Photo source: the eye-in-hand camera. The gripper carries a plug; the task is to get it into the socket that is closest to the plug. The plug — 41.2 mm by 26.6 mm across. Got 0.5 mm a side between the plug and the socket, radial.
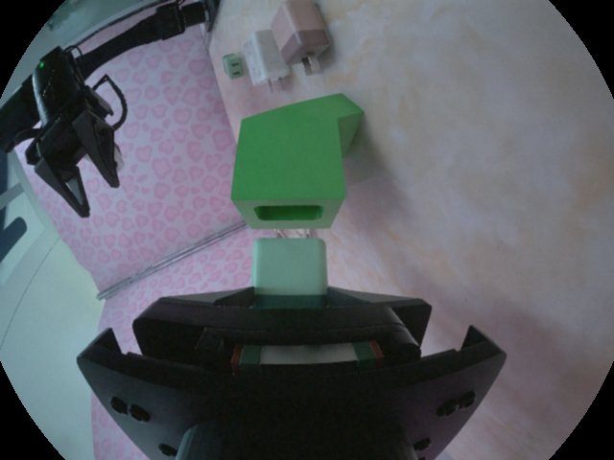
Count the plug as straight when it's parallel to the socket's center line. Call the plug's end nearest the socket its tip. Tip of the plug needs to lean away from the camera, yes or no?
No

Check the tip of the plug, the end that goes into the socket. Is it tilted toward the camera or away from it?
Away from it
